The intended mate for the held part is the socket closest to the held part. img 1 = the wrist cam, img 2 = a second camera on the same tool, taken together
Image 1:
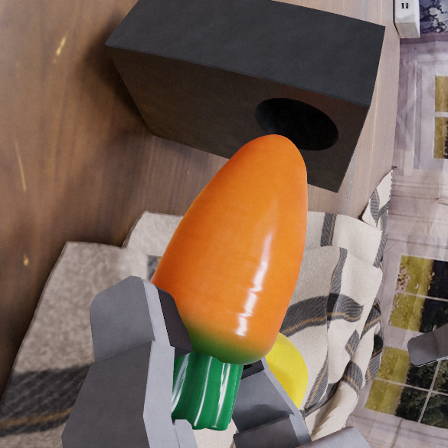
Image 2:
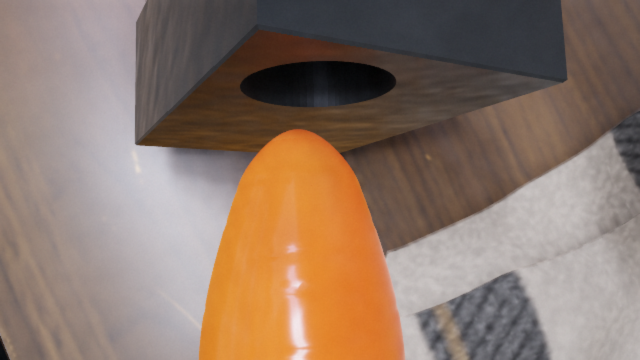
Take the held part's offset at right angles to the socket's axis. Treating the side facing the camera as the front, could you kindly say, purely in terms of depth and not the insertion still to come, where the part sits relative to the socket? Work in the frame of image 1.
In front of it
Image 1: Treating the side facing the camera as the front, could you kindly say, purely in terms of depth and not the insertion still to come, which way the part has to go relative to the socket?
Toward the back
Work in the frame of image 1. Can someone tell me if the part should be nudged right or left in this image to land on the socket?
It should be nudged right.
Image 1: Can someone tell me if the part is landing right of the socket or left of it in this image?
It's landing left of it.
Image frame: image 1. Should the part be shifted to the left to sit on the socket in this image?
No
